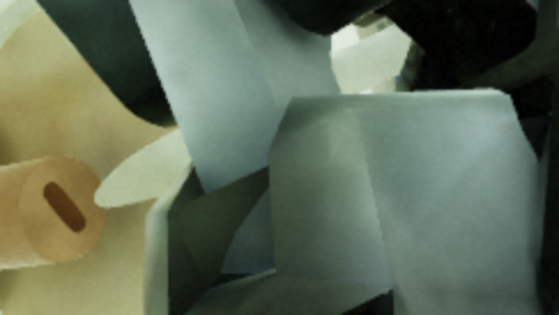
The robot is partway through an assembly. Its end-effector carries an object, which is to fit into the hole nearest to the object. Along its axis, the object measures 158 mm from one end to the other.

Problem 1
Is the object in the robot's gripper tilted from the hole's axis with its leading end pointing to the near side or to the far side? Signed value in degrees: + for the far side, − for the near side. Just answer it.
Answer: -4
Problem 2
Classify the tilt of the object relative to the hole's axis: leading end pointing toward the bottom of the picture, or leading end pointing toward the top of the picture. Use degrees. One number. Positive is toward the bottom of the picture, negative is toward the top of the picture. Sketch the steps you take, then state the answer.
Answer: Leading end at (96, 201)
50 mm back along its center line: (265, 114)
If it were straight, that would be at (267, 173)
The difference has a component of 59.2 px toward the top of the picture
At about 5.09 px/mm, that's 59.2 / 5.09 = 11.6 mm
Its rear end leans asin(11.6 / 50) = 13° that way, so its leading end points toward the bottom of the picture
Answer: 13
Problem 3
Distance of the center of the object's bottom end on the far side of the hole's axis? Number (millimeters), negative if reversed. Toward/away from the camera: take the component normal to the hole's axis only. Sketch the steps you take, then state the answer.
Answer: Leading end at (96, 201), hole at (64, 207)
Gap along the axis ≈ 10.2 mm
Pushed straight in, it lands at (66, 206)
Its miss has a component of 1.5 px to the far side
Scale that way ≈ 3.82 px/mm
Offset = 1.5 / 3.82 = 0.4 mm
Answer: 0.4
